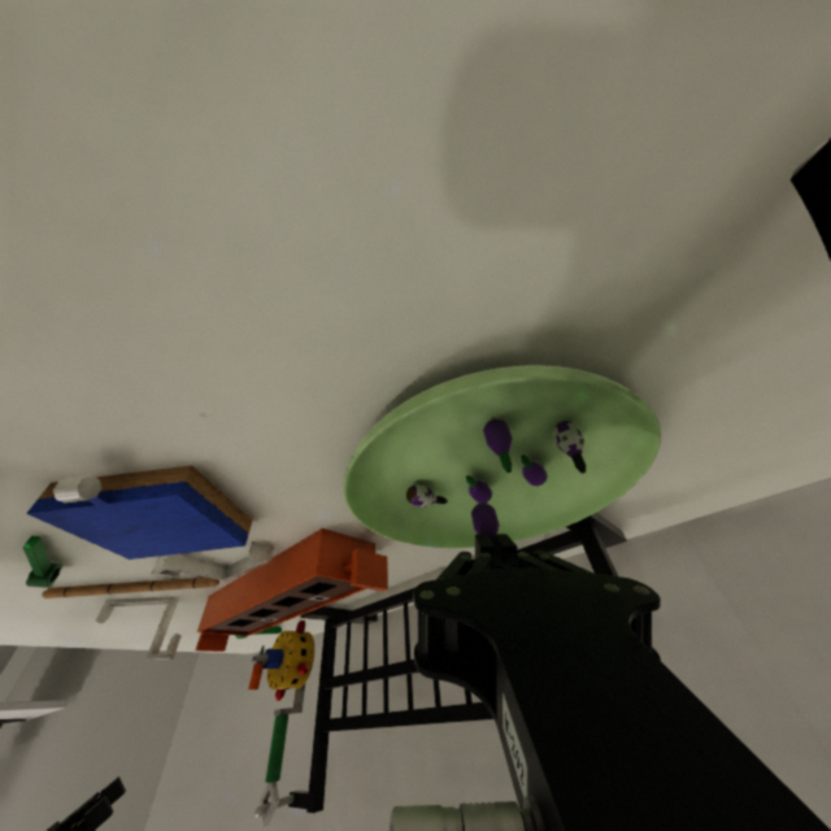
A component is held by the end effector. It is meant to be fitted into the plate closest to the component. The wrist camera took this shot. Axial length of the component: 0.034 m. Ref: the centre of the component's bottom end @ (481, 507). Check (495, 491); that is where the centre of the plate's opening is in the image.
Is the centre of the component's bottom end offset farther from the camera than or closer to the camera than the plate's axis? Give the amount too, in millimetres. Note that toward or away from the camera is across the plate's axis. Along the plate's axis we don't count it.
closer, 3.4 mm
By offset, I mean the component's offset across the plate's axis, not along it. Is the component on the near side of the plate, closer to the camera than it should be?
Yes
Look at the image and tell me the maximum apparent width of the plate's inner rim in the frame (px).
315 px
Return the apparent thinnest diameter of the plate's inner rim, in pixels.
156 px
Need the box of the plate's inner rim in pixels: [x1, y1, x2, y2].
[348, 380, 657, 547]
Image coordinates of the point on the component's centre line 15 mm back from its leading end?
(487, 529)
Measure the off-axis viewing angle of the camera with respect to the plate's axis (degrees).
63 degrees
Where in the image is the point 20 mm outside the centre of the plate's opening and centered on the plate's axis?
(503, 520)
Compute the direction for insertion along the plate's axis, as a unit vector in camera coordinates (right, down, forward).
[-0.08, -0.73, 0.68]
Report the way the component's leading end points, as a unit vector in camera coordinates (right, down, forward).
[-0.05, -0.65, 0.76]
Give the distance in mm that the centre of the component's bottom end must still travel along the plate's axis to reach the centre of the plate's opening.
10.4 mm
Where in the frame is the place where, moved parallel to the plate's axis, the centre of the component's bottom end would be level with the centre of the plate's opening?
(478, 492)
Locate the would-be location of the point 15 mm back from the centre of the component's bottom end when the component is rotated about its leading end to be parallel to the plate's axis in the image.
(487, 530)
